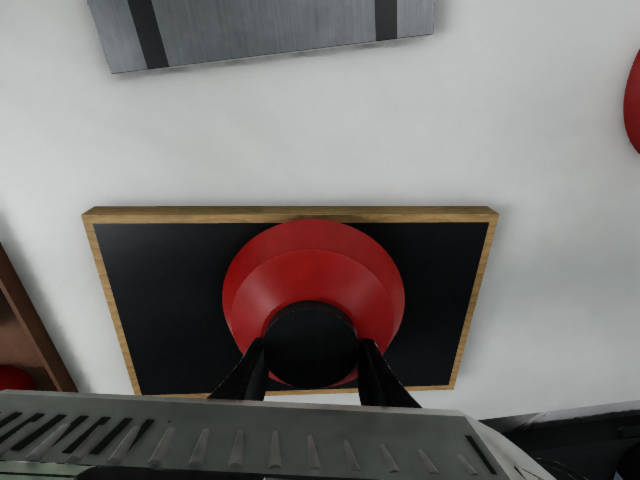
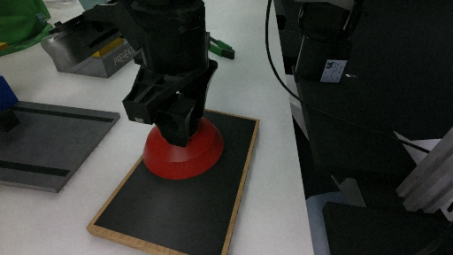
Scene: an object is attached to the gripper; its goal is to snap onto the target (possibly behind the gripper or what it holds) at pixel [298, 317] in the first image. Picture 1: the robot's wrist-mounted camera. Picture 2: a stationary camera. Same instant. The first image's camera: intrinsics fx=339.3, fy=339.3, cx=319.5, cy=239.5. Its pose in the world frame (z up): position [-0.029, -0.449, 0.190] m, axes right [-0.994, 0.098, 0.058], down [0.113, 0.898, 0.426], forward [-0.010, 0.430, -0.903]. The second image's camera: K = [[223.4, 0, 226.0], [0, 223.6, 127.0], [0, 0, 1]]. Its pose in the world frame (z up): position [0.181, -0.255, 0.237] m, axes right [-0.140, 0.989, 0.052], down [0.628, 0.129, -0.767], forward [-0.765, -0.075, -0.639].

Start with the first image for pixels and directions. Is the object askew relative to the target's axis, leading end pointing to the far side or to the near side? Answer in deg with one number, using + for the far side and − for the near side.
+5
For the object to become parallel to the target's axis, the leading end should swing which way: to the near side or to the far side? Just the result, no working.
near side
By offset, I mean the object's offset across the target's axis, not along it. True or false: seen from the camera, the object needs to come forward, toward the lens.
False
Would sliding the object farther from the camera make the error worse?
No
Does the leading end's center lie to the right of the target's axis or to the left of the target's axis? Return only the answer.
right
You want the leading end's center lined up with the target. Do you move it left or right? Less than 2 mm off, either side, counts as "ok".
left
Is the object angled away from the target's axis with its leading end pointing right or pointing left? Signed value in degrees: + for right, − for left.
+4
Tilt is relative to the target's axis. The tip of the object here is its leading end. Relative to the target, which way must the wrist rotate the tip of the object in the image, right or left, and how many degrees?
Left, 4 degrees
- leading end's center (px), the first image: [313, 305]
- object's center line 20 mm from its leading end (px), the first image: [311, 326]
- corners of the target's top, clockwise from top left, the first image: [79, 214], [500, 213], [454, 390], [135, 401]
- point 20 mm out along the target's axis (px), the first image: [298, 338]
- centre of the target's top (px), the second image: [194, 159]
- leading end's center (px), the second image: [183, 145]
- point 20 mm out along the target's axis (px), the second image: [194, 149]
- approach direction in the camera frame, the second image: [-0.05, 0.77, 0.64]
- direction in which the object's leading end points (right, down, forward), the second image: [0.04, 0.73, 0.68]
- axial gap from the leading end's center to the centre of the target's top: 13.1 mm
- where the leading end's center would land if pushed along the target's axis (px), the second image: [184, 152]
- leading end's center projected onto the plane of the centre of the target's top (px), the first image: [312, 293]
